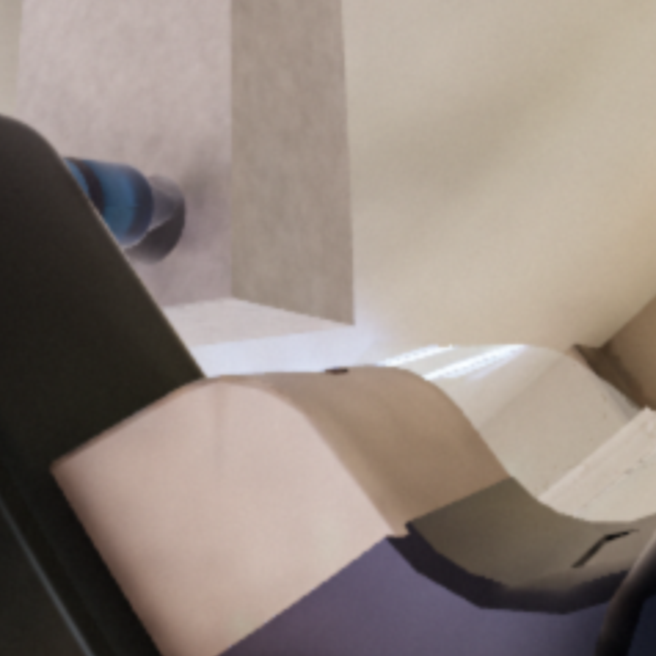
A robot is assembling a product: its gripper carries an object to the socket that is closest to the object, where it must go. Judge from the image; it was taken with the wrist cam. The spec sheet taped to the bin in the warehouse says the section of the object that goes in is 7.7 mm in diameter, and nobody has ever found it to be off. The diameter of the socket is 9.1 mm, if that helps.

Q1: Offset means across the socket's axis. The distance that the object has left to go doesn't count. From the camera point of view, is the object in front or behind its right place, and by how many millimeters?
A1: In front, 1.6 mm
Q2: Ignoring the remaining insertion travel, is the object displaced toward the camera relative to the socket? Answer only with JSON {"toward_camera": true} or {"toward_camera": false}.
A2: {"toward_camera": true}
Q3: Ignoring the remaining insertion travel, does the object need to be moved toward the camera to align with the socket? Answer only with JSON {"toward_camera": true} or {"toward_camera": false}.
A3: {"toward_camera": false}
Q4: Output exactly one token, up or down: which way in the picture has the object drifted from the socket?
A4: up
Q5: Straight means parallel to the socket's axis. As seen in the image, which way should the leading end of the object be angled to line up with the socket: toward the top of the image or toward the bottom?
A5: bottom
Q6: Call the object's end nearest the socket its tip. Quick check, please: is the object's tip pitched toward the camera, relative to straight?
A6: No
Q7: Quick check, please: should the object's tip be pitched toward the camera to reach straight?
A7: Yes
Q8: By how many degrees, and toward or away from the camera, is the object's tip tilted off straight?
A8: 18 degrees, away from the camera.
